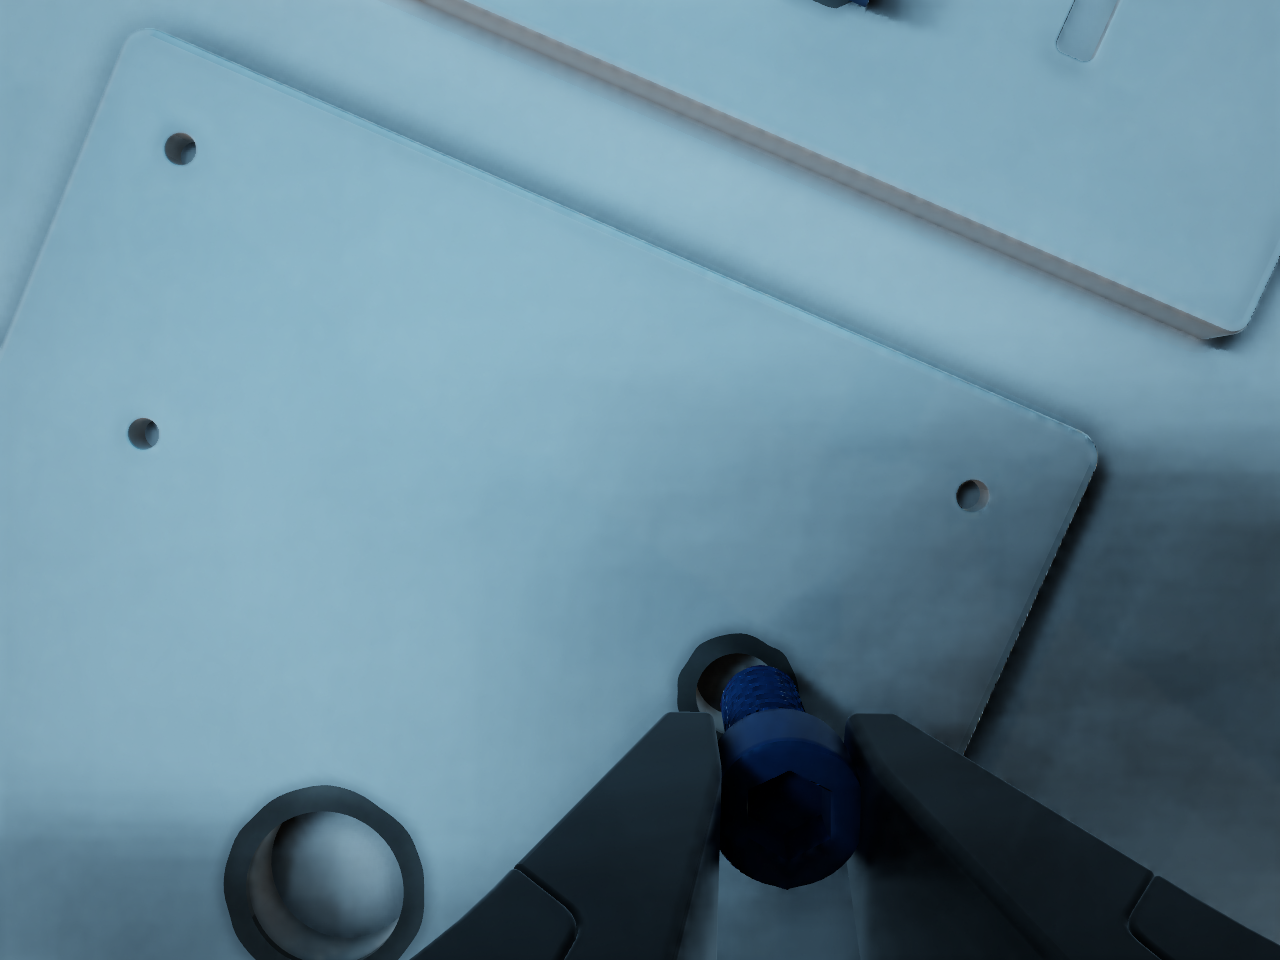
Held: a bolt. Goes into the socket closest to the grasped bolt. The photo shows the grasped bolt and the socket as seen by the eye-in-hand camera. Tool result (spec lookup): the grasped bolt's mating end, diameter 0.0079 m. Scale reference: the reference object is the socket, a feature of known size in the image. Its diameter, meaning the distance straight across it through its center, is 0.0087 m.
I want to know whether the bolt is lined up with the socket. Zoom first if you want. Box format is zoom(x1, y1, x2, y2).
zoom(630, 610, 860, 840)
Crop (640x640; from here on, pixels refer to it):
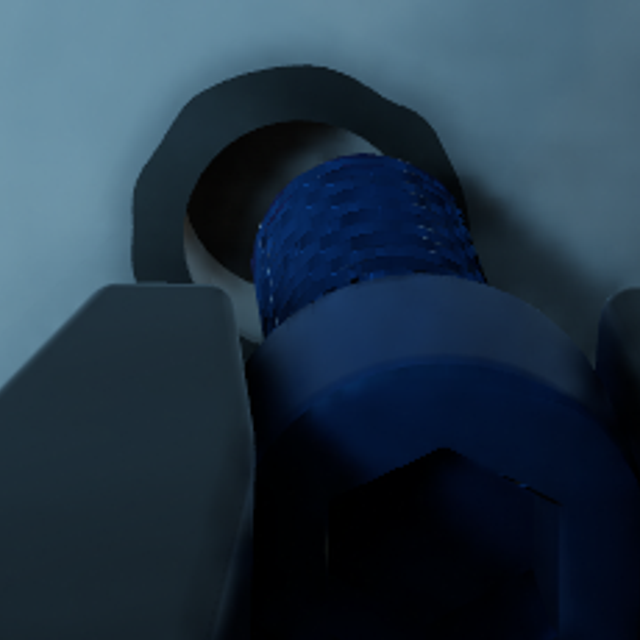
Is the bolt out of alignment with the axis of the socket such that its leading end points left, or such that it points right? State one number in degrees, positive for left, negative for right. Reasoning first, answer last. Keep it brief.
Leading end at (361, 255)
20 mm back along its center line: (414, 465)
If it were straight, that would be at (395, 403)
The difference has a component of 20.4 px right
At about 33.15 px/mm, that's 20.4 / 33.15 = 0.6 mm
Its rear end leans asin(0.6 / 20) = 2° that way, so its leading end points left
Answer: +2
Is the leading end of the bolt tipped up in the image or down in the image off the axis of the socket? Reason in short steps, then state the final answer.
Leading end at (361, 255)
20 mm back along its center line: (414, 465)
If it were straight, that would be at (395, 403)
The difference has a component of 63.4 px down in the image
At about 32.64 px/mm, that's 63.4 / 32.64 = 1.9 mm
Its rear end leans asin(1.9 / 20) = 5° that way, so its leading end points up in the image
Answer: up
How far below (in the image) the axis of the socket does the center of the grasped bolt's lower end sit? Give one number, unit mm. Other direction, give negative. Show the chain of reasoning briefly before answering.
Leading end at (361, 255), socket at (300, 236)
Gap along the axis ≈ 5.7 mm
Pushed straight in, it lands at (353, 221)
Its miss has a component of 15.2 px up in the image
Scale that way ≈ 26.3 px/mm
Offset = 15.2 / 26.3 = 0.6 mm
Answer: -0.6
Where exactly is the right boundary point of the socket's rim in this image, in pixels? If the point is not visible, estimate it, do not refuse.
(418, 237)
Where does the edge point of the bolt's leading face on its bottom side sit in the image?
(360, 362)
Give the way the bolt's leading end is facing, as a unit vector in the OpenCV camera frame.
[0.01, -0.14, 0.99]
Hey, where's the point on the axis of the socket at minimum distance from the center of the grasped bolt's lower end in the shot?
(305, 271)
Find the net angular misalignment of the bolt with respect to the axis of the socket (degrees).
6 degrees
